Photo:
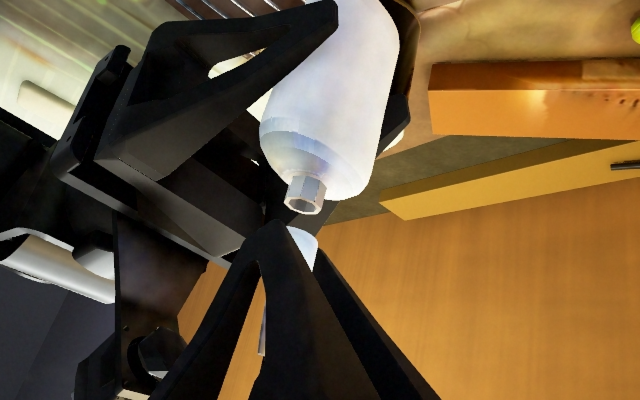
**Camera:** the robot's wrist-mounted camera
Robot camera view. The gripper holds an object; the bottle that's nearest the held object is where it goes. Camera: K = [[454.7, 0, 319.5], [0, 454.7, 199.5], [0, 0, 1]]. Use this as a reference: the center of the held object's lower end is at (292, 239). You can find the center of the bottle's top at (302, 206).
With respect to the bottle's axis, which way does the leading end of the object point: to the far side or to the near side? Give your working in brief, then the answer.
If it were straight, the object would be seen about 71° from end-on
It's seen about 63° from end-on
Its rear end leans 71 - 63 = 8° to the near side, so its leading end points to the far side
Final answer: far side

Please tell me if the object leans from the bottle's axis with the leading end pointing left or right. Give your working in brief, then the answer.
Leading end at (292, 239)
30 mm back along its center line: (266, 335)
If it were straight, that would be at (263, 337)
The difference has a component of 3.0 px right
At about 3.61 px/mm, that's 3.0 / 3.61 = 0.8 mm
Its rear end leans asin(0.8 / 30) = 2° that way, so its leading end points left
Final answer: left
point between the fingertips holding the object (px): (284, 244)
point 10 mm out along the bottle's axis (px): (293, 234)
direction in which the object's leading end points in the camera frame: [0.20, -0.82, 0.53]
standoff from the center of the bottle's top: 11.6 mm
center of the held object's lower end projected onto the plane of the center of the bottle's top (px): (301, 206)
